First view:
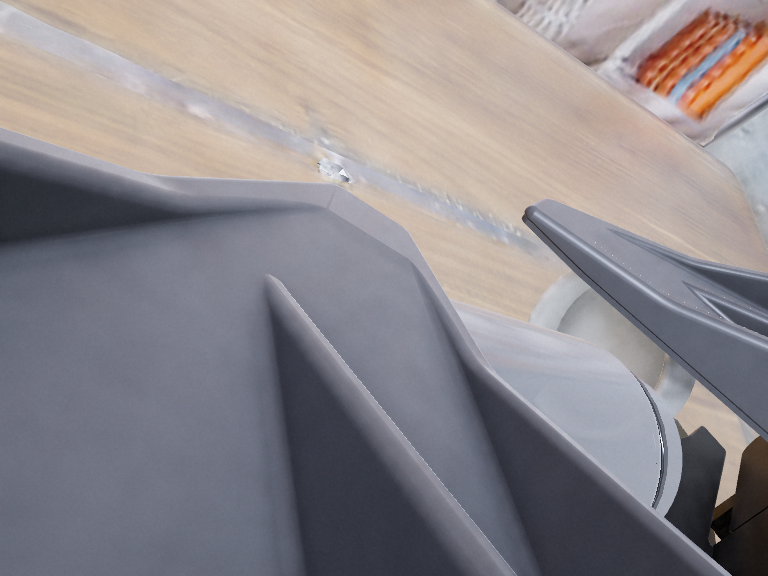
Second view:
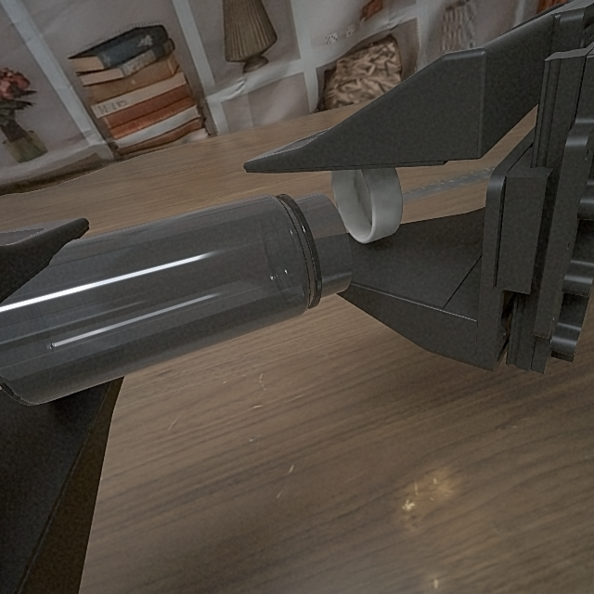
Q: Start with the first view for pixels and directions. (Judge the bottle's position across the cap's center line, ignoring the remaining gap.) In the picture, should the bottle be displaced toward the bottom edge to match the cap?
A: No
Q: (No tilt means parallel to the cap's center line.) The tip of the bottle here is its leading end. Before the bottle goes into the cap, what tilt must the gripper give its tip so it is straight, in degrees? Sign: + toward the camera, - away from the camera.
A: +7°
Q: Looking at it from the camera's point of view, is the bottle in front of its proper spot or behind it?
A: front
